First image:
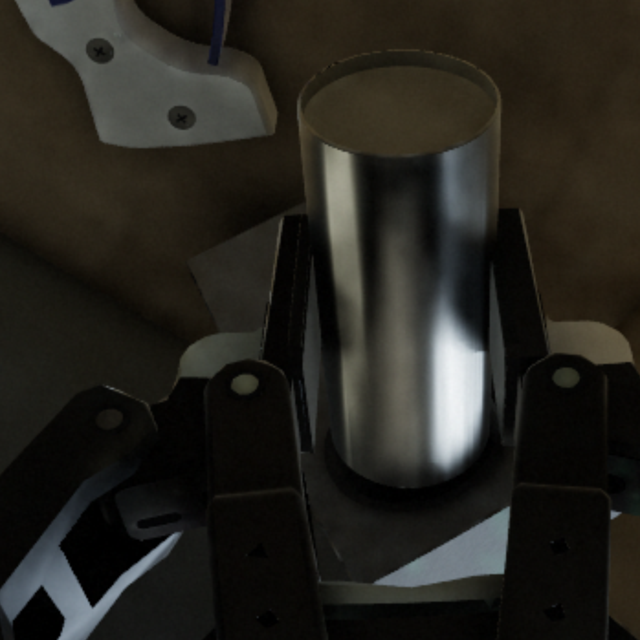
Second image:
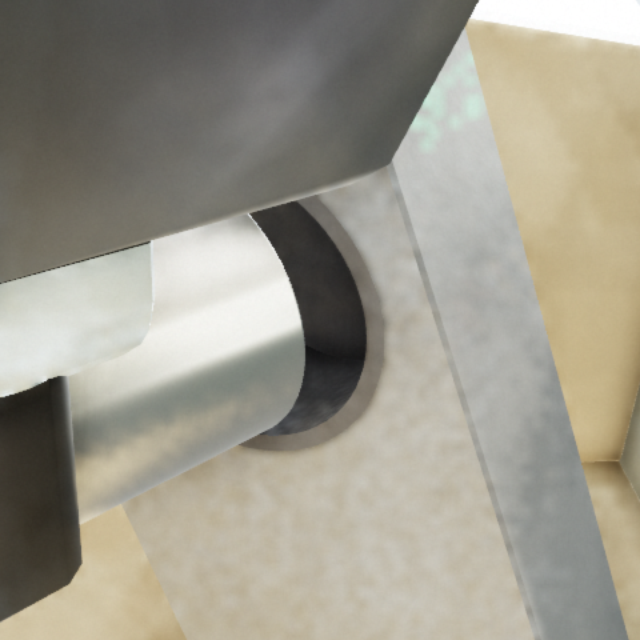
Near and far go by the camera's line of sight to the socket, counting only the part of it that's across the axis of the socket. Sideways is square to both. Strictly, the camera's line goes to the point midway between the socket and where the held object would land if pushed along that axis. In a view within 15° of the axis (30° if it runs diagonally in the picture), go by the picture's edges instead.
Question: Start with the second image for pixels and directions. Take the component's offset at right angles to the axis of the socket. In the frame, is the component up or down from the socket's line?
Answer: It's up from the line in the frame.
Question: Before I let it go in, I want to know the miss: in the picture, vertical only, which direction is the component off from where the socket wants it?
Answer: Up
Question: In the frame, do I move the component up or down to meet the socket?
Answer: down
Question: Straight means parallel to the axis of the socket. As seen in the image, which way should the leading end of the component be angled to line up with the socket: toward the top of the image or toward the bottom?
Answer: top
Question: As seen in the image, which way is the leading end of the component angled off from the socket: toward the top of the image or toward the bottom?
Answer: bottom
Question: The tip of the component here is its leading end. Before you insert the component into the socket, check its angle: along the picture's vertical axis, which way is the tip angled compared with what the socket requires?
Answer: Down
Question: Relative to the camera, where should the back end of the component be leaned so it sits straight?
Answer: Toward the camera
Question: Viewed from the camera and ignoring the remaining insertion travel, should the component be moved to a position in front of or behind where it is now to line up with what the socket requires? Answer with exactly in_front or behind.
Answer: behind
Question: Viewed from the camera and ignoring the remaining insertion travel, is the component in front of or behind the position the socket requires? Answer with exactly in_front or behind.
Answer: in_front
